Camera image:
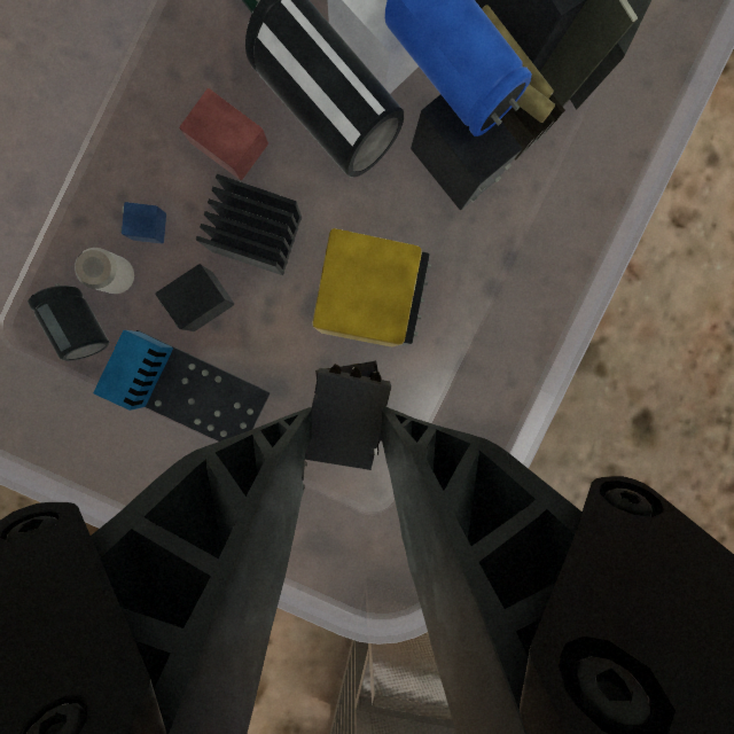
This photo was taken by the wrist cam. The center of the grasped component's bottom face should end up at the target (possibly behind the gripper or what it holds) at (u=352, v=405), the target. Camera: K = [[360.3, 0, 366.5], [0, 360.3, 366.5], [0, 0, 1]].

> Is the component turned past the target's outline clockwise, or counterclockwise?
clockwise
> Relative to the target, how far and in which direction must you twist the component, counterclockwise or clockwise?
Twist it 20.3° counterclockwise.
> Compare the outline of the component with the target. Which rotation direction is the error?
Clockwise
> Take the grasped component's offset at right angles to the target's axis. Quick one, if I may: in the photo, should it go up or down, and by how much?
Up, 2 mm
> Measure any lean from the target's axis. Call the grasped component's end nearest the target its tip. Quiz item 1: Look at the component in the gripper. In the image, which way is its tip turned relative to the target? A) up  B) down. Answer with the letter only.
A
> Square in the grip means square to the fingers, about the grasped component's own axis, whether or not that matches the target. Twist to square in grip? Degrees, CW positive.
-12.4°
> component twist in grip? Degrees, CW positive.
+12.4°
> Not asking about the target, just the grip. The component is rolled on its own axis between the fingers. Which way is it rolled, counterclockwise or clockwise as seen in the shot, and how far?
Clockwise, 12.4°
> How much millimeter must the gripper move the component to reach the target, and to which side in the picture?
2 mm to the right
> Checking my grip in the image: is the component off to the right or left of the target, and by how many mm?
Left, 2 mm
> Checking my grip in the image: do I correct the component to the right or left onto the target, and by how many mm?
Right, 2 mm
